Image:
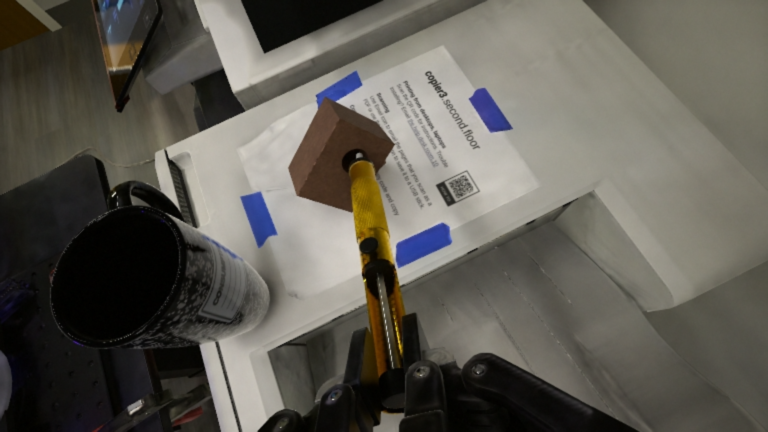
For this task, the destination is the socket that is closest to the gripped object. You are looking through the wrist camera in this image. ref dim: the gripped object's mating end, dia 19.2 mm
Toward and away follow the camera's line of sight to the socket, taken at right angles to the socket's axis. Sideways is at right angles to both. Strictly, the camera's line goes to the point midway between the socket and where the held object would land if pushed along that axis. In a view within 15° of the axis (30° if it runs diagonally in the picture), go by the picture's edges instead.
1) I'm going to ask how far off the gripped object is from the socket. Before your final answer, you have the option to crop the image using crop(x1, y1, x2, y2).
crop(320, 120, 430, 230)
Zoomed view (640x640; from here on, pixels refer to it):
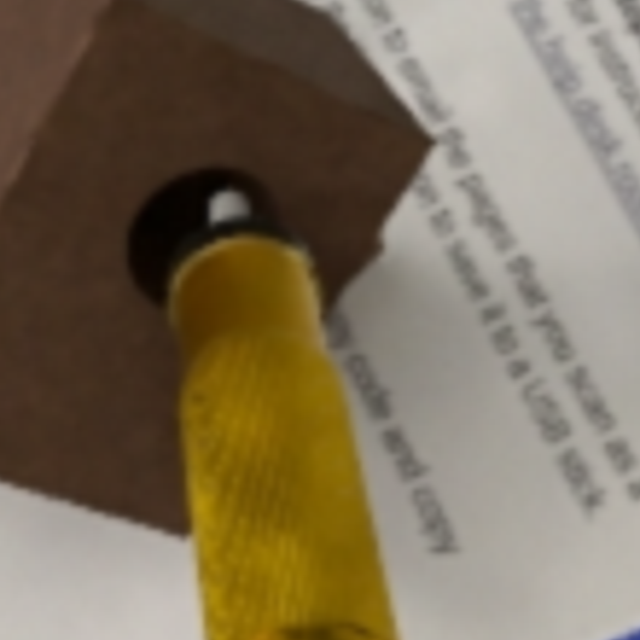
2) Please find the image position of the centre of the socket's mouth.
(206, 242)
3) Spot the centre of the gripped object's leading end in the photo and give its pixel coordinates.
(228, 206)
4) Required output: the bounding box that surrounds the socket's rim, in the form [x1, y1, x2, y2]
[126, 168, 284, 313]
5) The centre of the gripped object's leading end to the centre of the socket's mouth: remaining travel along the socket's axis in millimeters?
1.1 mm
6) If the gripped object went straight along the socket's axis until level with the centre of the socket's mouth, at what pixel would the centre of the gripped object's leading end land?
(226, 203)
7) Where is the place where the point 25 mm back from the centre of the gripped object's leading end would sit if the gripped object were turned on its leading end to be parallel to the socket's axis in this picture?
(287, 298)
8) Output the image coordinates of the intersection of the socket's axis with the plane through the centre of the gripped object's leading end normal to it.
(208, 246)
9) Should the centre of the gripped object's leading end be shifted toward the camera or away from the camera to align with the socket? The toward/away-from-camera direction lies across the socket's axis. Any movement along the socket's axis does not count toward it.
away
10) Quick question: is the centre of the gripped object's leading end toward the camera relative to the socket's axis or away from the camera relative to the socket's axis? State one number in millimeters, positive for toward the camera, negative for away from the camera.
3.7
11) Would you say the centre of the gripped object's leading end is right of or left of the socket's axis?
right
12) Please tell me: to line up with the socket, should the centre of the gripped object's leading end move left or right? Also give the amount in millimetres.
5.2 mm left
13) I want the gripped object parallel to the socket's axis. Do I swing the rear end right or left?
right
